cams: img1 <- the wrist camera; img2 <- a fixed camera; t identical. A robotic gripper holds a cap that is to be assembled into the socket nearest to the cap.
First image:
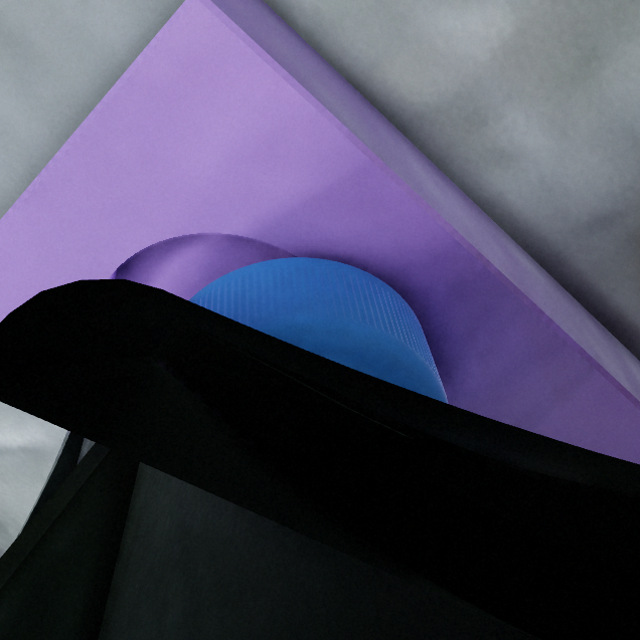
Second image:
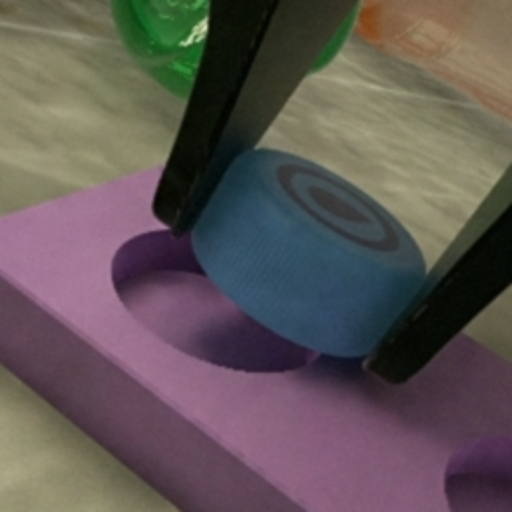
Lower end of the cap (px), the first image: (293, 373)
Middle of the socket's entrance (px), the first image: (225, 350)
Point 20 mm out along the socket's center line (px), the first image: (190, 472)
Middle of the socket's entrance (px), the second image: (222, 294)
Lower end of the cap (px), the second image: (287, 282)
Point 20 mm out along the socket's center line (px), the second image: (269, 178)
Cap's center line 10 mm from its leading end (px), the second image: (322, 229)
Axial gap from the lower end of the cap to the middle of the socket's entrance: 4 mm
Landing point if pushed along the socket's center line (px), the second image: (277, 303)
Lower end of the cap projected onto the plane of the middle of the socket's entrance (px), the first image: (296, 352)
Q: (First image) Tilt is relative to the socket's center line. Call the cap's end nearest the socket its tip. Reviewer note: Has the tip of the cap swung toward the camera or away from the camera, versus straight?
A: The tip has swung 3° away from the camera.
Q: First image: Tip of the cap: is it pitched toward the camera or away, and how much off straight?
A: Away, 3°
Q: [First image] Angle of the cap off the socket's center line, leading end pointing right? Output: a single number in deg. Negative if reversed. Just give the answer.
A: -9
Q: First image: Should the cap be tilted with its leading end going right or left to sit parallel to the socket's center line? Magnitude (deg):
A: 9° right
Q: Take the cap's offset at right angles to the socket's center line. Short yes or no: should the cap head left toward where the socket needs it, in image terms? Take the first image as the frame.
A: Yes
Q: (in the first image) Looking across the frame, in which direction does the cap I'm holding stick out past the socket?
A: To the right.
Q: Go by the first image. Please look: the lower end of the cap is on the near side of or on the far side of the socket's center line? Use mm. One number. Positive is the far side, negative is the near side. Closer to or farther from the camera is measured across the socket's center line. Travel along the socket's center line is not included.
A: -2
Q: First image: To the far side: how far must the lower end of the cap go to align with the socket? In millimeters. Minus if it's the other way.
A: 2
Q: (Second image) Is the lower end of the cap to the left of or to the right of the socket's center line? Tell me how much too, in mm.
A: 8 mm right
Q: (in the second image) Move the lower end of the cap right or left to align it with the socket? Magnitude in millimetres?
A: 8 mm left
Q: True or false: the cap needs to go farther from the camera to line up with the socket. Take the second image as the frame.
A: False
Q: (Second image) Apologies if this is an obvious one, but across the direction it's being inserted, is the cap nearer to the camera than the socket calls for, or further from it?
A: further
